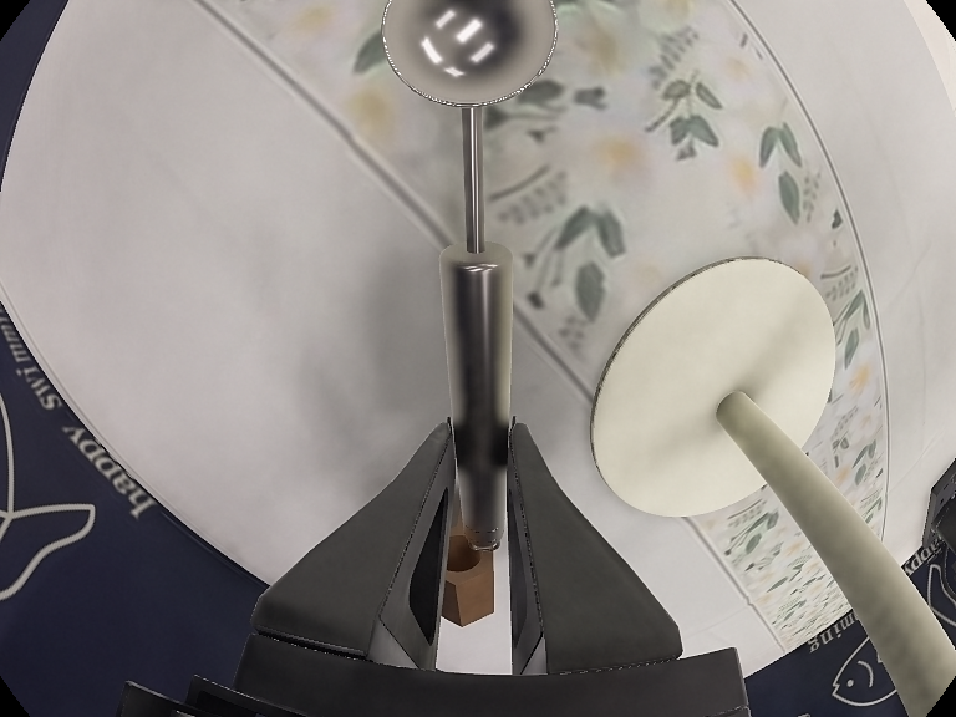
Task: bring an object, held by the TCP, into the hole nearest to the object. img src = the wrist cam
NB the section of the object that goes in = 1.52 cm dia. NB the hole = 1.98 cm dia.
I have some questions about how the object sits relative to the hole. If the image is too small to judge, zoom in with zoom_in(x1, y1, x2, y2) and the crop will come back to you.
zoom_in(390, 410, 590, 610)
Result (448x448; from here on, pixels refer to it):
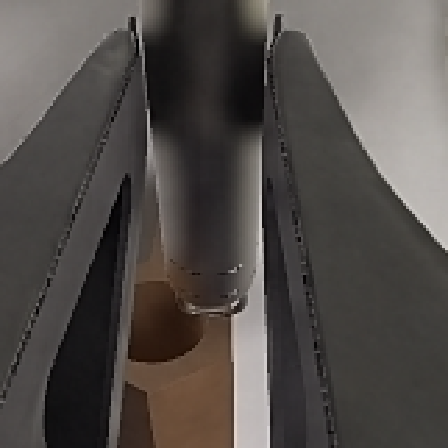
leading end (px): [212, 315]
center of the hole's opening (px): [153, 320]
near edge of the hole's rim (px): [155, 363]
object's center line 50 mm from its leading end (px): [207, 153]
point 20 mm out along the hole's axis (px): [145, 249]
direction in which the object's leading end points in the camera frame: [0.03, 0.82, 0.57]

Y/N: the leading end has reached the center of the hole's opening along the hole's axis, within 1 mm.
yes
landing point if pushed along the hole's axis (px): [212, 316]
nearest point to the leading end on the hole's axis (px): [153, 319]
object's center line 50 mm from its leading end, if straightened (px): [203, 108]

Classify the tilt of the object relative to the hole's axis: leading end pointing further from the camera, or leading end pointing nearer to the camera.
further

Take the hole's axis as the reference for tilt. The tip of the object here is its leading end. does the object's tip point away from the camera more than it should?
yes
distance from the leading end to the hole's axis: 10.8 mm
